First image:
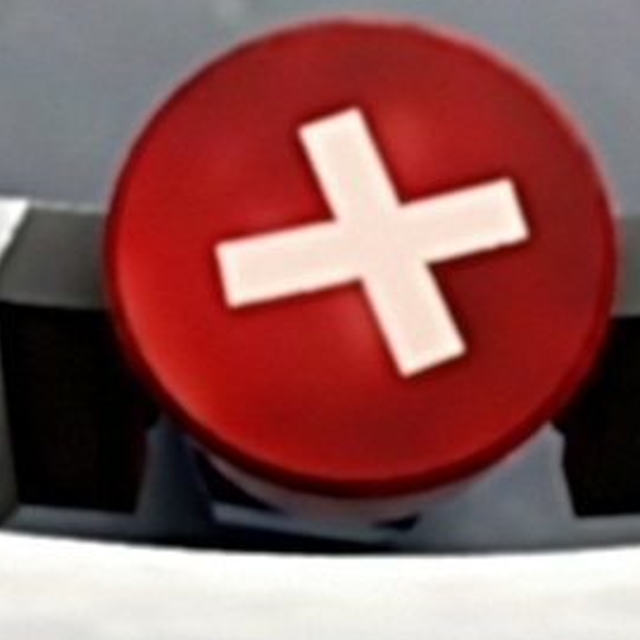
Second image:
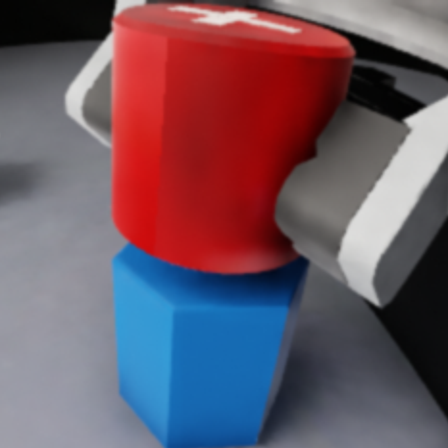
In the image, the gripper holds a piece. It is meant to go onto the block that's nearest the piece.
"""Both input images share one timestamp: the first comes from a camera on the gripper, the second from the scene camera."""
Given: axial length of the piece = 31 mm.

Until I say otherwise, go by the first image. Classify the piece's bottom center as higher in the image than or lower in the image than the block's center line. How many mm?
Higher, 0.2 mm
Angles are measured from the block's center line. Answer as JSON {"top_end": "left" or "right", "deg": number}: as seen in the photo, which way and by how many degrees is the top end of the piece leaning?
{"top_end": "left", "deg": 5}
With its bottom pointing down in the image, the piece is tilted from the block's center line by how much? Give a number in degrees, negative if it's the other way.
0
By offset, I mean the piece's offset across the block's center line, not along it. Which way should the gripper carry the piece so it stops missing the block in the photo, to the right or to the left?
It should carry it to the left.
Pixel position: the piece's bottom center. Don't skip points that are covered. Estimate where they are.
(354, 341)
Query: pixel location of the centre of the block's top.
(335, 357)
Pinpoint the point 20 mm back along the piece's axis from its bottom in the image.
(358, 283)
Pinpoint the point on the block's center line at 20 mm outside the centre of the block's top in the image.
(357, 307)
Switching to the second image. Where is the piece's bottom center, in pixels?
(211, 217)
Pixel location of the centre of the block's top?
(214, 253)
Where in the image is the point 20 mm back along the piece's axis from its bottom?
(227, 94)
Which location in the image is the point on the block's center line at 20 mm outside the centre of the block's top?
(223, 134)
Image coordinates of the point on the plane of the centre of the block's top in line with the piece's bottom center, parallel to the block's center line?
(209, 250)
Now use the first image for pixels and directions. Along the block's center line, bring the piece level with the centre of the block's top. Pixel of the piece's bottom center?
(348, 355)
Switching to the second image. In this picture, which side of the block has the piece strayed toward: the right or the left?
It has strayed toward the left.
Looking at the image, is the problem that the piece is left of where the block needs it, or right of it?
It's left of it.
